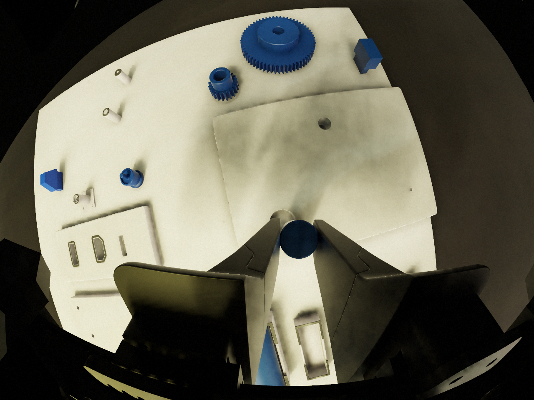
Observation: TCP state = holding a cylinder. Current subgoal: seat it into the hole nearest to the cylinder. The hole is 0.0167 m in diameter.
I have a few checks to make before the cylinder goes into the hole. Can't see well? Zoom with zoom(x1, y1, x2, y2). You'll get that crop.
zoom(240, 180, 340, 280)
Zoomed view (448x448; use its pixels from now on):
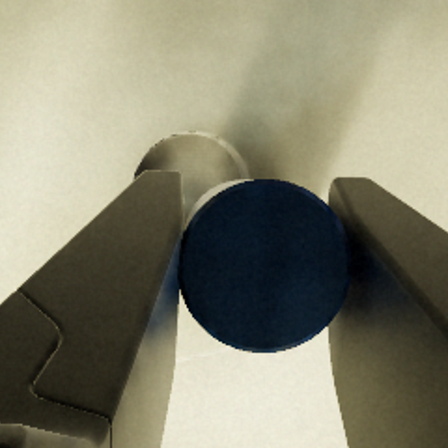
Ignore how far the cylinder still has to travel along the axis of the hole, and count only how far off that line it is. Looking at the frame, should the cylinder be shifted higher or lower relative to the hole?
Higher
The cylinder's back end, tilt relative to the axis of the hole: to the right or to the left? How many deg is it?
left, 3.0°
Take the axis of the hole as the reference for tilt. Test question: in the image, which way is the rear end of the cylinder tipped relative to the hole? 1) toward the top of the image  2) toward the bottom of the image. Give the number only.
1
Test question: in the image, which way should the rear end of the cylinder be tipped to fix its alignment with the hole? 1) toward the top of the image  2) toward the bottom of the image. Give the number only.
2
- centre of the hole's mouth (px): (192, 191)
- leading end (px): (242, 238)
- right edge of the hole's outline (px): (251, 191)
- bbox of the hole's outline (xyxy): [132, 132, 250, 250]
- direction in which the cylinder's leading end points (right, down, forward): [0.07, 0.09, 0.99]
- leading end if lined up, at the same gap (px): (193, 192)
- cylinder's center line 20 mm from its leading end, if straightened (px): (258, 252)
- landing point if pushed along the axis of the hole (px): (240, 236)
